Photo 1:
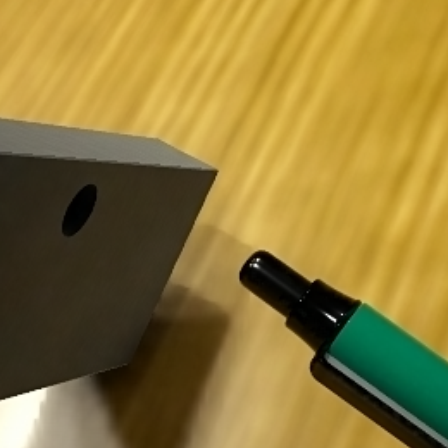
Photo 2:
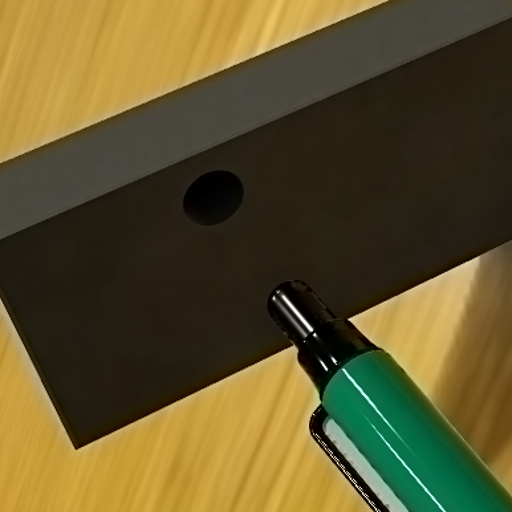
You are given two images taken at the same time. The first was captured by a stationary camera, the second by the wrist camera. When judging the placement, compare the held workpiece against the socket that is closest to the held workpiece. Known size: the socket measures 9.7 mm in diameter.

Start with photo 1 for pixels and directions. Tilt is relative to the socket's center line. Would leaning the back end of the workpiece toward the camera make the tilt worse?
No

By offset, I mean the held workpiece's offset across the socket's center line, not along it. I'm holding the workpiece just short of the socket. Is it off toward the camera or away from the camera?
It's off toward the camera.

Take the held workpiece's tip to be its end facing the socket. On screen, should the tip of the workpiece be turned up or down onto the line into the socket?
down

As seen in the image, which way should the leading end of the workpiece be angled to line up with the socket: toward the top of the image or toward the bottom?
bottom

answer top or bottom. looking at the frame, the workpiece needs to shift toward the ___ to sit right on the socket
bottom

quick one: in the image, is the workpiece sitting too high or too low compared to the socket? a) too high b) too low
a
